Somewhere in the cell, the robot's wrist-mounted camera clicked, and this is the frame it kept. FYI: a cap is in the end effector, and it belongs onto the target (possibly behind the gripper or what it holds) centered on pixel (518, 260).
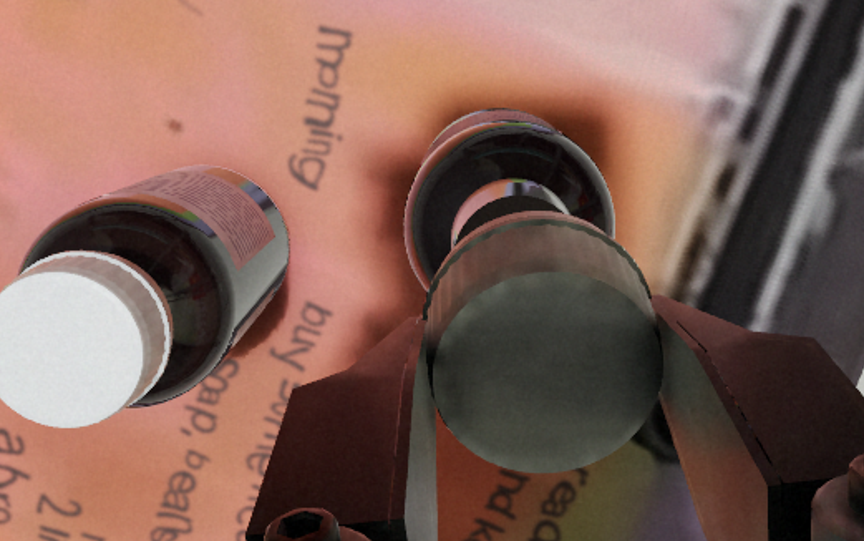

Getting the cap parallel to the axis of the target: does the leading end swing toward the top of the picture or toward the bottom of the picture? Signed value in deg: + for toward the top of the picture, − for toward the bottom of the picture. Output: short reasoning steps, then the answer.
Leading end at x=534, y=308
10 mm back along its center line: x=541, y=342
If it were straight, that would be at x=539, y=326
The difference has a component of 16.4 px toward the bottom of the picture
At about 7.66 px/mm, that's 16.4 / 7.66 = 2.1 mm
Its back end leans asin(2.1 / 10) = 12° that way, so its leading end points toward the top of the picture
Final answer: -12
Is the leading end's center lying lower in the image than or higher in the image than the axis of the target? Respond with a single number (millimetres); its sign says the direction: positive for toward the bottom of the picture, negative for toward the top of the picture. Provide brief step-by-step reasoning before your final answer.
Leading end at x=534, y=308, target at x=518, y=260
Gap along the axis ≈ 31.9 mm
Pushed straight on, it lands at x=521, y=262
Its miss has a component of 2.4 px toward the bottom of the picture
Scale that way ≈ 5.91 px/mm
Offset = 2.4 / 5.91 = 0.4 mm
Final answer: 0.4
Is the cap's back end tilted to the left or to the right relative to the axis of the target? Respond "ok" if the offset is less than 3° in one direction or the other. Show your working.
Leading end at x=534, y=308
10 mm back along its center line: x=541, y=342
If it were straight, that would be at x=539, y=326
The difference has a component of 1.6 px to the right
At about 7.9 px/mm, that's 1.6 / 7.9 = 0.2 mm
Its back end leans asin(0.2 / 10) = 1° that way, so its leading end points to the left
Final answer: ok
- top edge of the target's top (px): x=518, y=194
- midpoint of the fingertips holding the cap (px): x=535, y=324
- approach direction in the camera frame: [-0.04, -0.19, 0.98]
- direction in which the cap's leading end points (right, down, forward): [-0.06, -0.40, 0.92]
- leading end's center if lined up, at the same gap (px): x=530, y=305
